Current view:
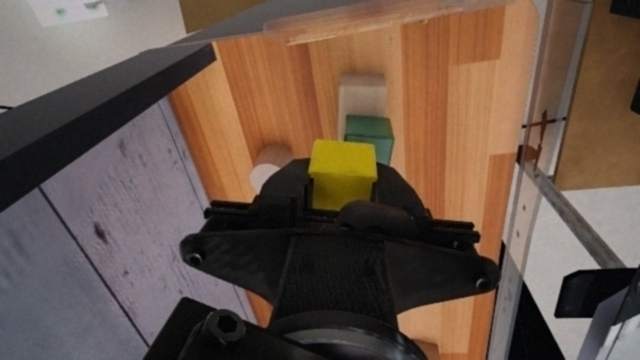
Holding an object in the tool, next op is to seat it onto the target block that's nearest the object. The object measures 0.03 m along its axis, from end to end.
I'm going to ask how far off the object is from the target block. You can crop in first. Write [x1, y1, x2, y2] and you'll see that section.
[200, 60, 390, 250]
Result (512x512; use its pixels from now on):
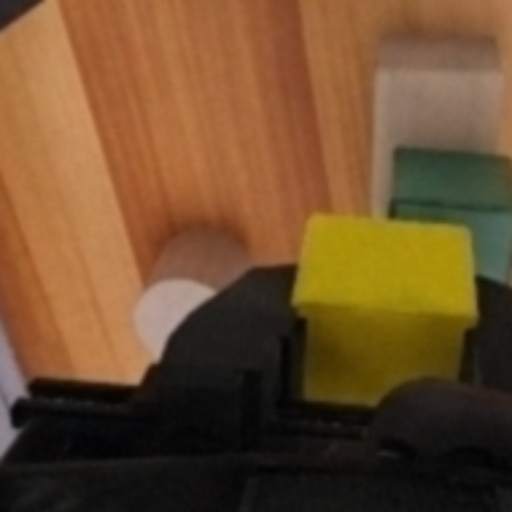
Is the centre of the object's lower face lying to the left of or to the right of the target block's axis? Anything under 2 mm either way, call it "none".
left
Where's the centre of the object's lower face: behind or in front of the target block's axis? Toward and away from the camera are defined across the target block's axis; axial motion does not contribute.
in front
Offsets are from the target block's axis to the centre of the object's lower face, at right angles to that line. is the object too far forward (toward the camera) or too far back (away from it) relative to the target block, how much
too far forward, 10 mm
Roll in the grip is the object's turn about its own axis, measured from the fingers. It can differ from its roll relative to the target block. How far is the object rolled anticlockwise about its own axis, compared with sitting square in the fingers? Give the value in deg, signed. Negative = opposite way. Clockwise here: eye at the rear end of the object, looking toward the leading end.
-0.5
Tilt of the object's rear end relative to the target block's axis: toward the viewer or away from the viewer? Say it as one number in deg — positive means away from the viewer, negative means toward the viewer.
0.9
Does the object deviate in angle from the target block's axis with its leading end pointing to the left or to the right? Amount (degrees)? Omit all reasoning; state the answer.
0.2° left
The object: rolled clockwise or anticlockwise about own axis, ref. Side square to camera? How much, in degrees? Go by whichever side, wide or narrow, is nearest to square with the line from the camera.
1.9° clockwise
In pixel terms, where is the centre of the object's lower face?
[383, 284]
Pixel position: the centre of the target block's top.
[449, 265]
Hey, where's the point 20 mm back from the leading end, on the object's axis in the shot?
[379, 345]
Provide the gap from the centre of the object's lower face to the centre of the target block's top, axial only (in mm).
26
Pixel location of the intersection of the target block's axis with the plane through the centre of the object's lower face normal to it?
[452, 329]
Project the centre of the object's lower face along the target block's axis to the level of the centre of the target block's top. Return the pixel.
[387, 223]
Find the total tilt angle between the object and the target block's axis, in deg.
0.9
